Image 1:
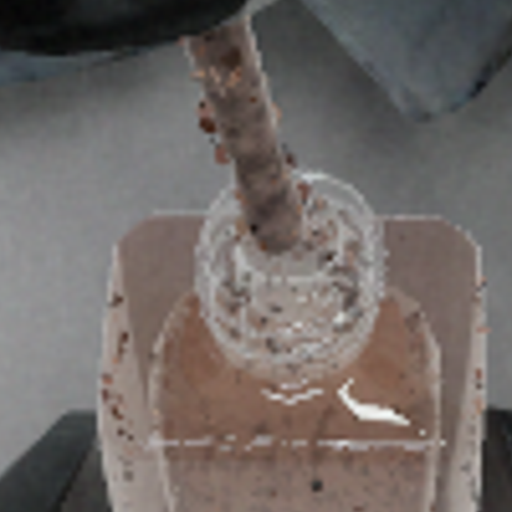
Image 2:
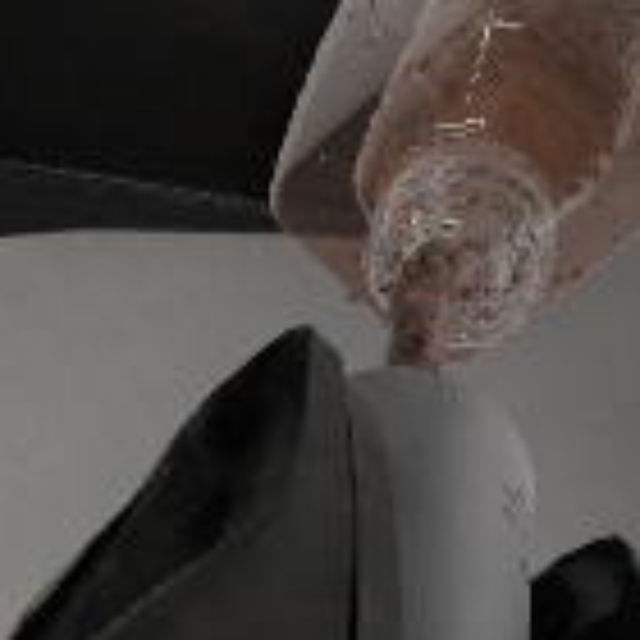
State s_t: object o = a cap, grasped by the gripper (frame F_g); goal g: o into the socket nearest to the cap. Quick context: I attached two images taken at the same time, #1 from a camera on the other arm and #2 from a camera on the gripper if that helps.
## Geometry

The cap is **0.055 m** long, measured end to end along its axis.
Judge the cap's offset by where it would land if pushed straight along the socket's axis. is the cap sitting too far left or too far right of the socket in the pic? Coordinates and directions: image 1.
too far left
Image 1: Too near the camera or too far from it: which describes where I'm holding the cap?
Too near the camera.
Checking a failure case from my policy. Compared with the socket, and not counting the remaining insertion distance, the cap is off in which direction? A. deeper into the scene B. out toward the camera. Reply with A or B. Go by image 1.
B
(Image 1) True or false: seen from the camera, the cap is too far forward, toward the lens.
True
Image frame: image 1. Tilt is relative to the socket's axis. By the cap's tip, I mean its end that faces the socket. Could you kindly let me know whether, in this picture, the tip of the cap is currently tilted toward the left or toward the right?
The tip is tilted toward the right.
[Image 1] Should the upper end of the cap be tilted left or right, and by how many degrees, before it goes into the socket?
Right, 10 degrees
